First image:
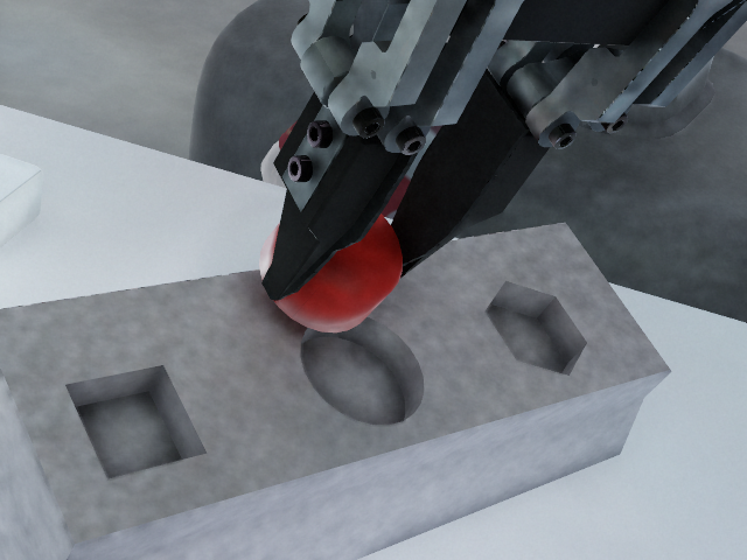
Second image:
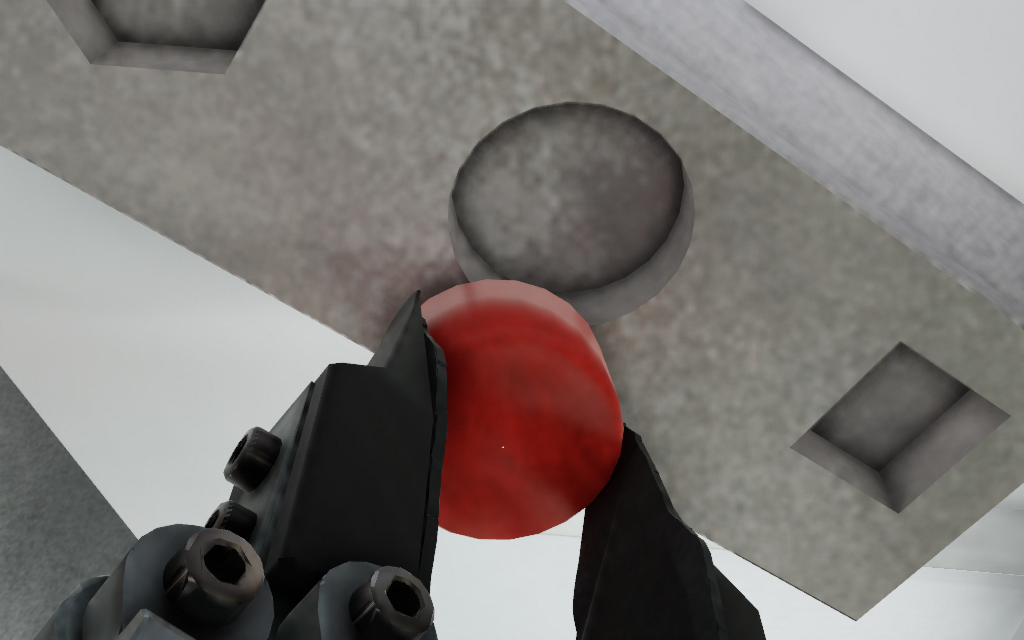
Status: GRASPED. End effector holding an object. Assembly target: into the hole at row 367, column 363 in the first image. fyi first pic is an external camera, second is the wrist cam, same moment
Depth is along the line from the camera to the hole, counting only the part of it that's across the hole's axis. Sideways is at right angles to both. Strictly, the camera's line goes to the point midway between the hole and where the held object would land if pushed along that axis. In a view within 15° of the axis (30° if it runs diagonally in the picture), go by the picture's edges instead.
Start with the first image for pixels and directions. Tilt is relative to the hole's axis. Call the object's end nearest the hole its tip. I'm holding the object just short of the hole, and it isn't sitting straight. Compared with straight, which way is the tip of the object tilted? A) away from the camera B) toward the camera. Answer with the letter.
A
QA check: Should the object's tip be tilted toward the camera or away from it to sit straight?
The tip should be tilted 5° toward the camera.
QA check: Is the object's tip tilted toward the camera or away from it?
The tip is tilted 5° away from the camera.
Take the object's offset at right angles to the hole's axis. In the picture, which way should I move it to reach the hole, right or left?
right
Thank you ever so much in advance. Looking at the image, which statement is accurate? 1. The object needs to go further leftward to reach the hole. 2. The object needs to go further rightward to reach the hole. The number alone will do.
2
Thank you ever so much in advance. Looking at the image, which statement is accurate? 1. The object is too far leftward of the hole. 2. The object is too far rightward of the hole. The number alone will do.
1
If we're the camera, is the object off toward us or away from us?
away from us
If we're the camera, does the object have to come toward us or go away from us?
toward us
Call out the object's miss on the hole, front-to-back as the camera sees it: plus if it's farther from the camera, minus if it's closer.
+10.2 mm
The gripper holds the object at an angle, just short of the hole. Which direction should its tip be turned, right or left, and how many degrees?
Right, 6 degrees
